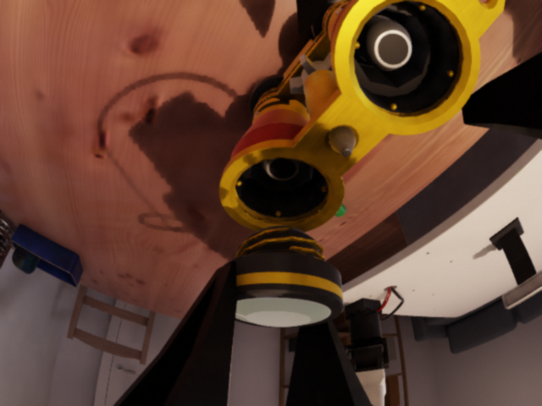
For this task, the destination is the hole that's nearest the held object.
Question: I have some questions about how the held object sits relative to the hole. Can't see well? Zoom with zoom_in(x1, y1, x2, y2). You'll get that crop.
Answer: zoom_in(150, 90, 440, 380)
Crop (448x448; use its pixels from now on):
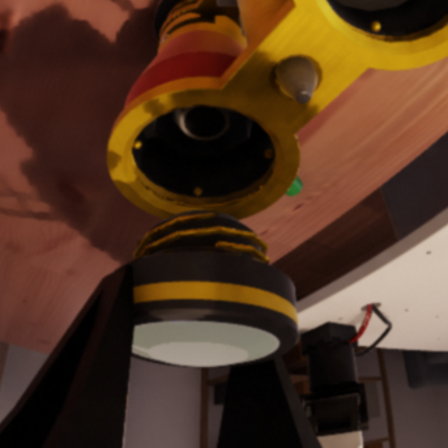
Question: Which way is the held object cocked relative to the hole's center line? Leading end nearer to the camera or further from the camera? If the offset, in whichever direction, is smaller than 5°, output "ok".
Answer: ok
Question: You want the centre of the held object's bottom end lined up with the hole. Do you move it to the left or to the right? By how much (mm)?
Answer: 0.2 mm right
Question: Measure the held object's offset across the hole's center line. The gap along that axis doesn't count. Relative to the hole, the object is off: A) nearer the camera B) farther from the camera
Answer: B
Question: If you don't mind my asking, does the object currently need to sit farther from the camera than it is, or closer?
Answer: closer
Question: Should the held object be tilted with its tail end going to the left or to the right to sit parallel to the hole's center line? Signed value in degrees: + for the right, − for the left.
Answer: 1
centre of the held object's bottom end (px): (202, 235)
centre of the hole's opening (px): (203, 169)
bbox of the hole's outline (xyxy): [124, 107, 282, 215]
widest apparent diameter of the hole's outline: 158 px
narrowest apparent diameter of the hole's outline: 109 px
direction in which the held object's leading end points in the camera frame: [0.05, -0.74, 0.67]
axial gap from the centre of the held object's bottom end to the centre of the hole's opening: 8.1 mm
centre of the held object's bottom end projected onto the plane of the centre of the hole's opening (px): (202, 214)
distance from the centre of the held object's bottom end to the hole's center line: 21.1 mm
